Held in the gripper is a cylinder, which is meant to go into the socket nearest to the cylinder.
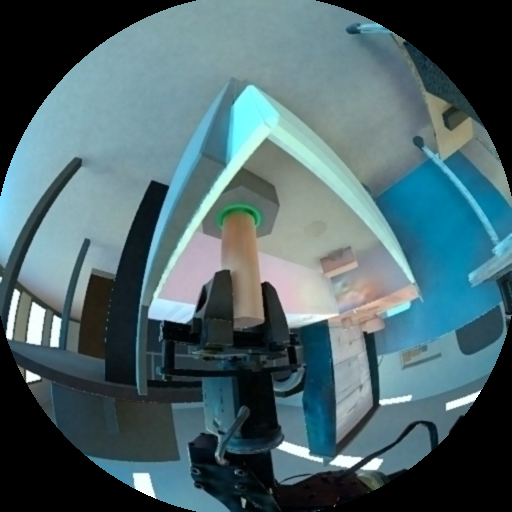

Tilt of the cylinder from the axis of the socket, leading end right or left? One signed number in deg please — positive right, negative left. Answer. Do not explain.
+1
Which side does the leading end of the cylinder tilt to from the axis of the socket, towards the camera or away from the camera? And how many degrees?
4° away
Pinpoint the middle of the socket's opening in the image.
(238, 220)
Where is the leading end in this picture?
(238, 223)
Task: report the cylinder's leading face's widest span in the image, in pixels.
32
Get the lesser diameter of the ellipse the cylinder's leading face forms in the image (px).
23
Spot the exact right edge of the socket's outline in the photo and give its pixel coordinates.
(257, 219)
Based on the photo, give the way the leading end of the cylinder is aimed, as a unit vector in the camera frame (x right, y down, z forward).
[-0.07, -0.82, 0.57]
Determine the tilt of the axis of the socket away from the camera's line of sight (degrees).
48
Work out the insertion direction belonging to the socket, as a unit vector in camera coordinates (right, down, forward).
[-0.09, -0.86, 0.51]
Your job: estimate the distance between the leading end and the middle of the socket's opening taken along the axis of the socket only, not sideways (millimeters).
3.4
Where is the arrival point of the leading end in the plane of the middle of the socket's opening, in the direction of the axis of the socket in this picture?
(238, 220)
